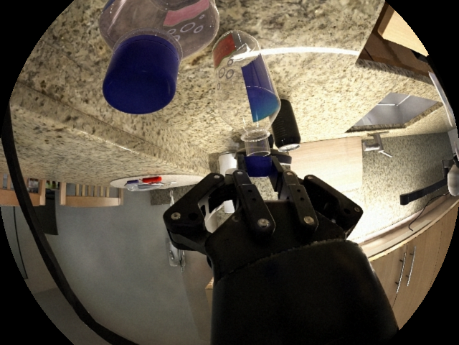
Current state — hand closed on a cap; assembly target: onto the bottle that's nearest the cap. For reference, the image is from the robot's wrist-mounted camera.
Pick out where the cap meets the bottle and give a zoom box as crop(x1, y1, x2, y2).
crop(200, 130, 300, 230)
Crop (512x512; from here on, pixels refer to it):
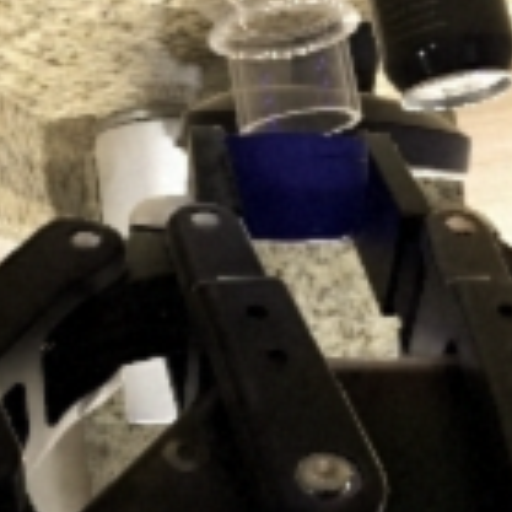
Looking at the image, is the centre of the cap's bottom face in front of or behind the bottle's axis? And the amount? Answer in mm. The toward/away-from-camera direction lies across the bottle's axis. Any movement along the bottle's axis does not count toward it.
Can't tell exactly from this view: probably between 13 mm in front and 1 mm behind. A closer look or another angle would help.
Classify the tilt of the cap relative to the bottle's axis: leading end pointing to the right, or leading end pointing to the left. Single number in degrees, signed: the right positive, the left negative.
10.1
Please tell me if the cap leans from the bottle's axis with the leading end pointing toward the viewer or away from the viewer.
Toward
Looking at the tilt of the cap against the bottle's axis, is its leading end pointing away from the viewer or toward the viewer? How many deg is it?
7.2° toward
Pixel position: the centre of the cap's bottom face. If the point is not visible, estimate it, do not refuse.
(293, 140)
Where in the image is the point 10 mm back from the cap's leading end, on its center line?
(292, 190)
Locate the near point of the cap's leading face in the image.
(289, 132)
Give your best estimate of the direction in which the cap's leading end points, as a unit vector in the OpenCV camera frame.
[0.03, -1.00, 0.00]
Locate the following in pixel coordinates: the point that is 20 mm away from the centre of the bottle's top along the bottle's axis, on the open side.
(316, 223)
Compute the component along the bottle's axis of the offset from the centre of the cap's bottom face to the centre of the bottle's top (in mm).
3
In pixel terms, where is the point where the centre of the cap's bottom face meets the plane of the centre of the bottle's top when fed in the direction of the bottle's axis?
(290, 125)
